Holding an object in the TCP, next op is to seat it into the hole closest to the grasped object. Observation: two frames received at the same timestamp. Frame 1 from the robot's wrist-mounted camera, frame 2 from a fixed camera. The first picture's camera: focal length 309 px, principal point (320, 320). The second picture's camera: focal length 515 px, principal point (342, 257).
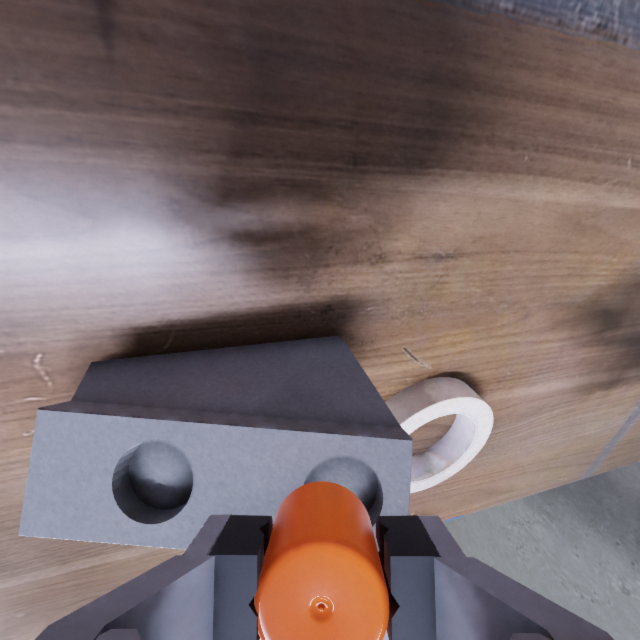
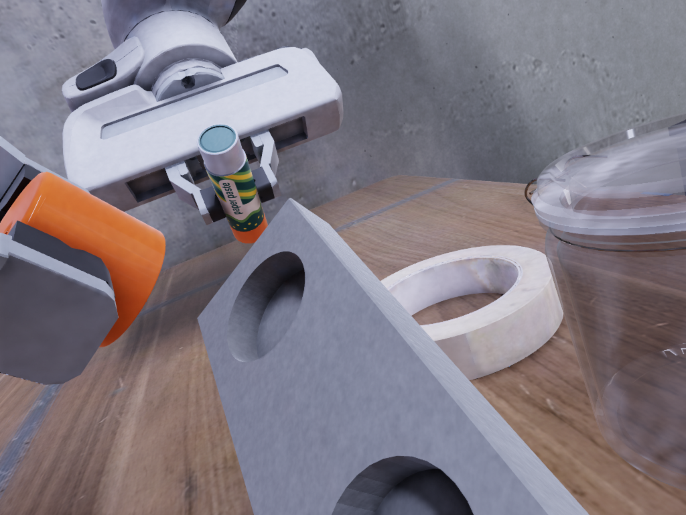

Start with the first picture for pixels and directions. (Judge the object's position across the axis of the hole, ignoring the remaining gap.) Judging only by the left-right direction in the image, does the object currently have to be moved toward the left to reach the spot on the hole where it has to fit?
No
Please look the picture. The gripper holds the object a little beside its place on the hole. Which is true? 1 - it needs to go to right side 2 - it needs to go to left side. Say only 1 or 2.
1
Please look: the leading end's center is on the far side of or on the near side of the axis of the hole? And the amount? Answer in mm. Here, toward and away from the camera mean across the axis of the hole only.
8.1 mm to the near side
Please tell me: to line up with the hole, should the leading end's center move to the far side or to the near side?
Far side
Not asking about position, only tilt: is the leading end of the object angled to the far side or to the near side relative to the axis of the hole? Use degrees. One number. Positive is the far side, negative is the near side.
-1
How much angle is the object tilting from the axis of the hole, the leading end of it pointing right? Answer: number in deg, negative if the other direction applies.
1
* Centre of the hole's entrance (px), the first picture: (342, 497)
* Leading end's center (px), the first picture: (322, 531)
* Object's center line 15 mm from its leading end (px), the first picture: (321, 574)
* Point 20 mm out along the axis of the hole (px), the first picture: (347, 528)
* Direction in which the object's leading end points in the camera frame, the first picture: [0.01, 0.07, 1.00]
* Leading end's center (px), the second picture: (127, 286)
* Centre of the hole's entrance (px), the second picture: (264, 304)
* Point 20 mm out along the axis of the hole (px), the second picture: (198, 271)
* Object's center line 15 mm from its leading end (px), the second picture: (56, 254)
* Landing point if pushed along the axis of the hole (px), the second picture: (256, 343)
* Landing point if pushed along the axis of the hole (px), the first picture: (321, 477)
